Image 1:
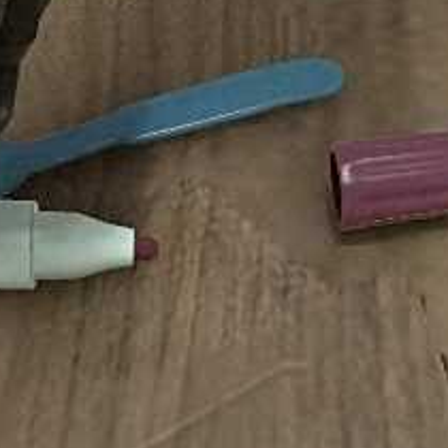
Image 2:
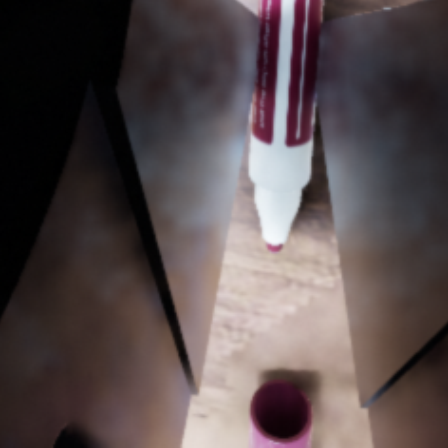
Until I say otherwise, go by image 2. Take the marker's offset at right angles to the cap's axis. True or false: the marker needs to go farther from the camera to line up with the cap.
False
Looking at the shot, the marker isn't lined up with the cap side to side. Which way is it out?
Left
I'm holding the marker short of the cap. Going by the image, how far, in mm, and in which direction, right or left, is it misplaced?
4.3 mm, left
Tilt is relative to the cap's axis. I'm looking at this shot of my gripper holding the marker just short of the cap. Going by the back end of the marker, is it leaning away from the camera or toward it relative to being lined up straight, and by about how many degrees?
Toward the camera, 12.3°
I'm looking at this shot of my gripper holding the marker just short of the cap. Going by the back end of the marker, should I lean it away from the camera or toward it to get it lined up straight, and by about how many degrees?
Away from the camera, 12.3°
